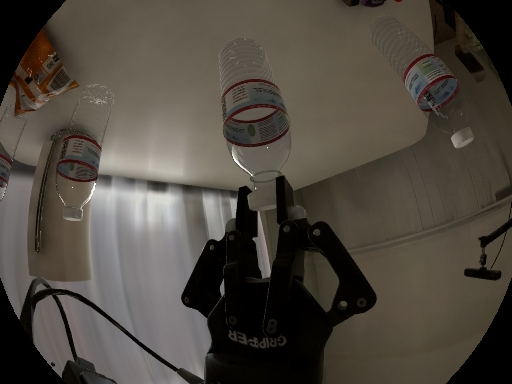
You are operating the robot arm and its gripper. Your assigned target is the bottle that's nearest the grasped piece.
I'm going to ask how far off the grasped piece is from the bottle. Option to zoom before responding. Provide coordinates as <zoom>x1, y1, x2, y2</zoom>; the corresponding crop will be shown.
<zoom>210, 150, 310, 250</zoom>
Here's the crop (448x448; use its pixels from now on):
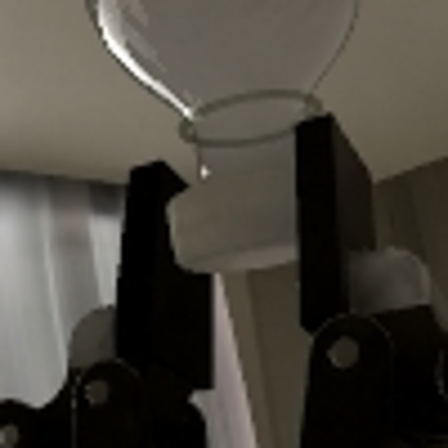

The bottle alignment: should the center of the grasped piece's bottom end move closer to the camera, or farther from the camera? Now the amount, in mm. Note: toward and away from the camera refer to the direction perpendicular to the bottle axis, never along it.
Hard to tell from this view: somewhere between 2.0 mm closer and 11.0 mm farther. A closer look or another angle would help.

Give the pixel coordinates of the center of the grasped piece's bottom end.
[245, 194]

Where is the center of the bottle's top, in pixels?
[260, 173]

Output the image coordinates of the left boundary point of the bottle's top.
[200, 183]

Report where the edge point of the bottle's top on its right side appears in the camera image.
[320, 162]

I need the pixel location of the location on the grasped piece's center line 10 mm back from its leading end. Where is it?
[254, 248]

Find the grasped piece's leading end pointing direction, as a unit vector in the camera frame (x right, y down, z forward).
[-0.15, -0.96, 0.25]

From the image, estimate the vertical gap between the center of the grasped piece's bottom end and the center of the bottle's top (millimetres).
4.6

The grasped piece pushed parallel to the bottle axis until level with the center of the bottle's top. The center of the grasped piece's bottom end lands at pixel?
[241, 170]

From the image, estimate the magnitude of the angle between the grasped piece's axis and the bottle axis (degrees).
1
